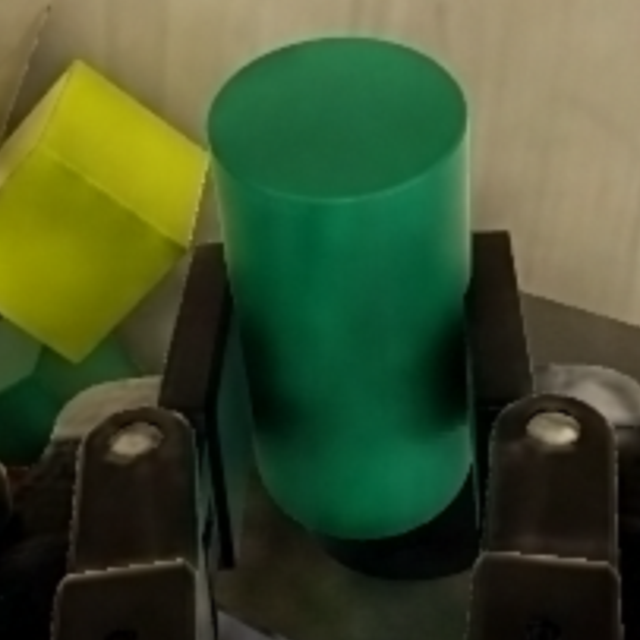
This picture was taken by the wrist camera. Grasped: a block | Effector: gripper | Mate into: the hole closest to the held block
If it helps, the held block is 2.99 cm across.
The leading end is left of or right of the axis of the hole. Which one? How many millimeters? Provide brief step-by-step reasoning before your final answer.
Leading end at (364, 445), hole at (415, 487)
Gap along the axis ≈ 4.4 mm
Pushed straight in, it lands at (367, 469)
Its miss has a component of 44.3 px left
Scale that way ≈ 7.24 px/mm
Offset = 44.3 / 7.24 = 6.1 mm
Answer: left, 6.1 mm
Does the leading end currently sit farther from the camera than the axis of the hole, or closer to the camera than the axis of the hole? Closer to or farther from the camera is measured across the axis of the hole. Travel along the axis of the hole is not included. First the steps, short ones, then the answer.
Leading end at (364, 445), hole at (415, 487)
Gap along the axis ≈ 4.4 mm
Pushed straight in, it lands at (367, 469)
Its miss has a component of 24.5 px farther from the camera
Scale that way ≈ 5.26 px/mm
Offset = 24.5 / 5.26 = 4.7 mm
Answer: farther
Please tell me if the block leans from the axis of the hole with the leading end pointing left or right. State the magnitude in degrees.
left, 3°
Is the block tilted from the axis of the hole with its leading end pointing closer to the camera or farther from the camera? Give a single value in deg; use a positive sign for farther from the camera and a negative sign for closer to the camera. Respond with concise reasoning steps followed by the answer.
If it were straight, the block would be seen about 48° from end-on
It's seen about 38° from end-on
Its tail end leans 48 - 38 = 10° closer to the camera, so its leading end points farther from the camera
Answer: 10
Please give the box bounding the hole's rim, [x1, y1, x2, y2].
[300, 407, 533, 581]
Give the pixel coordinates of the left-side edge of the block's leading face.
(256, 457)
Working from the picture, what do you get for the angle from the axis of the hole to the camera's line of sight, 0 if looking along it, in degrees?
46°
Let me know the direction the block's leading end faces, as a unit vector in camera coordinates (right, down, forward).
[0.09, 0.83, 0.56]
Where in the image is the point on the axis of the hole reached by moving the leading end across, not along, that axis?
(411, 462)
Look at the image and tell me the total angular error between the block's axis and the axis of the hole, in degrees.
11°
